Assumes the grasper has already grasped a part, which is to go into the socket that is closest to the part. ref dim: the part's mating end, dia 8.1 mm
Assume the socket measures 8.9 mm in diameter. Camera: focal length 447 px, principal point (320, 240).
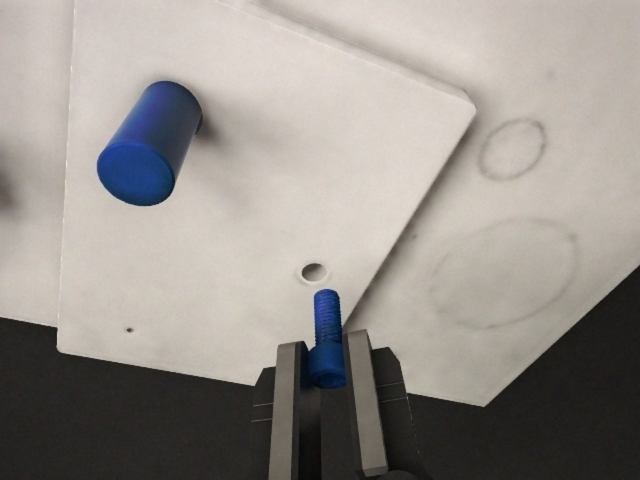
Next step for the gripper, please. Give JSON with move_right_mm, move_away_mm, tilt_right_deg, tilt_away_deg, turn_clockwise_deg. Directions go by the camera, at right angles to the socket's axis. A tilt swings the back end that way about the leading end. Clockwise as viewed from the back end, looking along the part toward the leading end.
{"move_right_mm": -3.5, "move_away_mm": 8.2, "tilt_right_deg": 1, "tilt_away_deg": -8, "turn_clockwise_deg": 0}
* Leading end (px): (326, 296)
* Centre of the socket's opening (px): (314, 272)
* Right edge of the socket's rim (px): (326, 272)
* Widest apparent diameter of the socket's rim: 25 px
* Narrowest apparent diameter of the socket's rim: 18 px
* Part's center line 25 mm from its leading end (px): (330, 369)
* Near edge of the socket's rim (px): (313, 263)
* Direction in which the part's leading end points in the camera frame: [-0.04, -0.73, 0.68]
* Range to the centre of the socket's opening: 16.4 cm
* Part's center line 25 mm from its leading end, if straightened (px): (332, 362)
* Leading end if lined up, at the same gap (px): (316, 314)
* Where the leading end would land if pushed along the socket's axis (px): (322, 255)
